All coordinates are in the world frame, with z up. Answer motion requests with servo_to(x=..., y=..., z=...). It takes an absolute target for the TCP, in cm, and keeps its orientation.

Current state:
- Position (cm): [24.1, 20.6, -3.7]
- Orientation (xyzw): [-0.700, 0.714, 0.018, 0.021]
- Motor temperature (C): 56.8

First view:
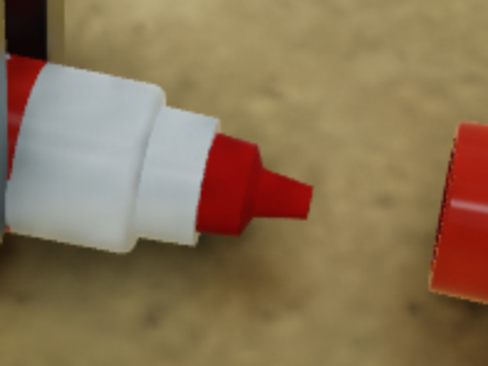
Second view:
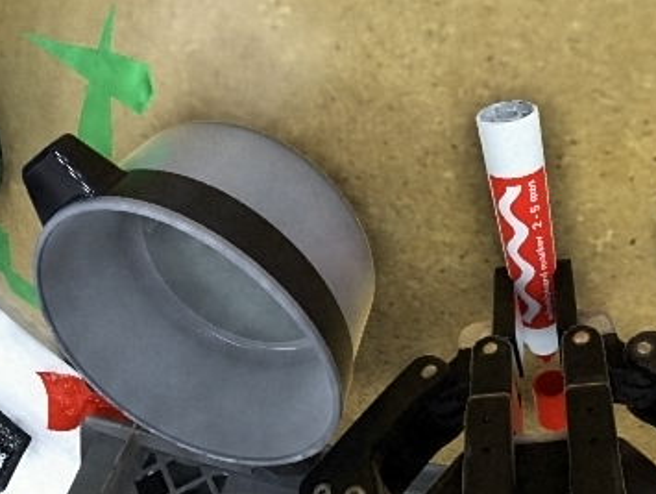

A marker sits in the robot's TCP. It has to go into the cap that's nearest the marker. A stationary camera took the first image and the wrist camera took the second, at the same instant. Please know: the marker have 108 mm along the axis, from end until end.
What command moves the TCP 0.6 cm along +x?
servo_to(x=24.7, y=20.6, z=-3.7)
